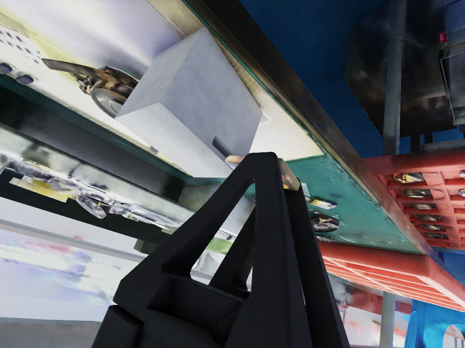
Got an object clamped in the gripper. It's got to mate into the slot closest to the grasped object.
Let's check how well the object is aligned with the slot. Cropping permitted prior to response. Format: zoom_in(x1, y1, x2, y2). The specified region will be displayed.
zoom_in(160, 100, 310, 250)
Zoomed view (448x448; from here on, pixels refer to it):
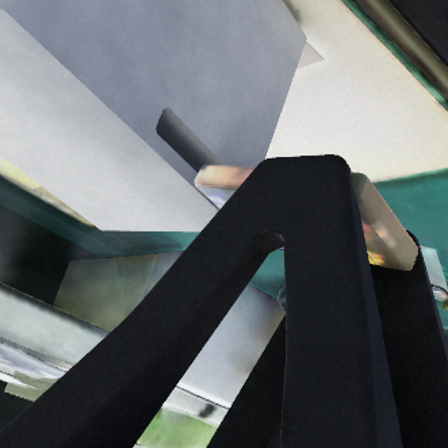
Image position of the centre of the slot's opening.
(199, 156)
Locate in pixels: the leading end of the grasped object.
(230, 207)
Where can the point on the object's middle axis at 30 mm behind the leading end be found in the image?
(372, 223)
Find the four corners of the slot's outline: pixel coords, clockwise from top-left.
(165, 104), (238, 179), (229, 203), (154, 130)
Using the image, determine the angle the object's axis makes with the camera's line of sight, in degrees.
49°
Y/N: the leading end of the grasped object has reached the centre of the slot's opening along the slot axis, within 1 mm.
no
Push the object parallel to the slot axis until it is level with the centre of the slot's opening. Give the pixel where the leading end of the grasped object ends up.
(205, 207)
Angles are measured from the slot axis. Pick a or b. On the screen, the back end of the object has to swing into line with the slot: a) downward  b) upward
b
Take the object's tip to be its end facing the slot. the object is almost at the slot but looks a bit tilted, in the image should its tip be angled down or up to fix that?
its tip should be angled down.
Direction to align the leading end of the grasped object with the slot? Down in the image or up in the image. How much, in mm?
up, 10.0 mm
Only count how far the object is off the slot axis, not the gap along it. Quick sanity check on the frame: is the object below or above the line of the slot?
Below
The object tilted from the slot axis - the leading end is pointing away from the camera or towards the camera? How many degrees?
away, 3°
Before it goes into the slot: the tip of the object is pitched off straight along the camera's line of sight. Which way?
Away from the lens
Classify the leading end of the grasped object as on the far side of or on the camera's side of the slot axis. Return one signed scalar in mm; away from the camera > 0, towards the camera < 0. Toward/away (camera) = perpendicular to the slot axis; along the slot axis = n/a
+1.2
